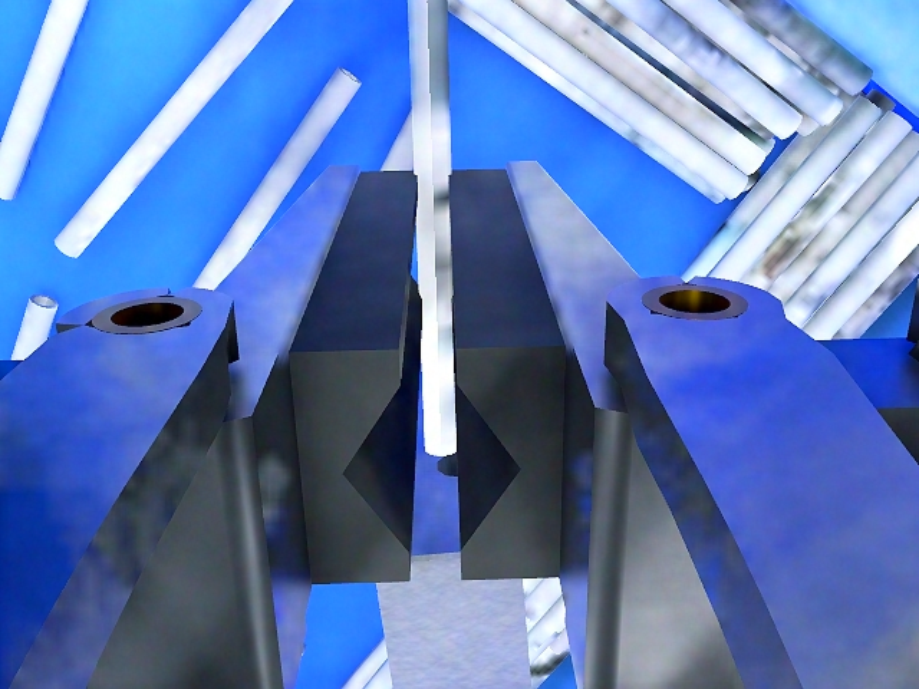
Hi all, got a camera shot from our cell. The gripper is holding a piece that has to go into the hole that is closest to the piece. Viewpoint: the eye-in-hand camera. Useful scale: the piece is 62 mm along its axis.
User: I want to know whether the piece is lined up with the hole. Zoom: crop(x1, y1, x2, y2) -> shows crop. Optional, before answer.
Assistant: crop(330, 290, 610, 570)
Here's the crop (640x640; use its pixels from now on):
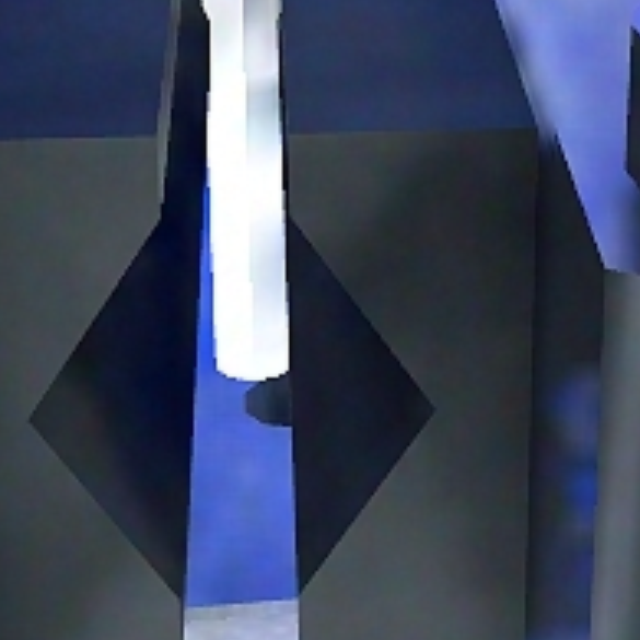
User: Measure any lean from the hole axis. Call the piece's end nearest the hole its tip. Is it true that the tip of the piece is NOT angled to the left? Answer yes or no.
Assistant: no
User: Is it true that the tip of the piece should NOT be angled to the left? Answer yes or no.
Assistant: yes
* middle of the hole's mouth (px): (299,397)
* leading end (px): (254,361)
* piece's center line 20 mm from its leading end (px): (244,64)
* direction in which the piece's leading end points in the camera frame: [0.02, 0.93, 0.37]
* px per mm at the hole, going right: 15.6
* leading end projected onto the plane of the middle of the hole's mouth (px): (259,404)
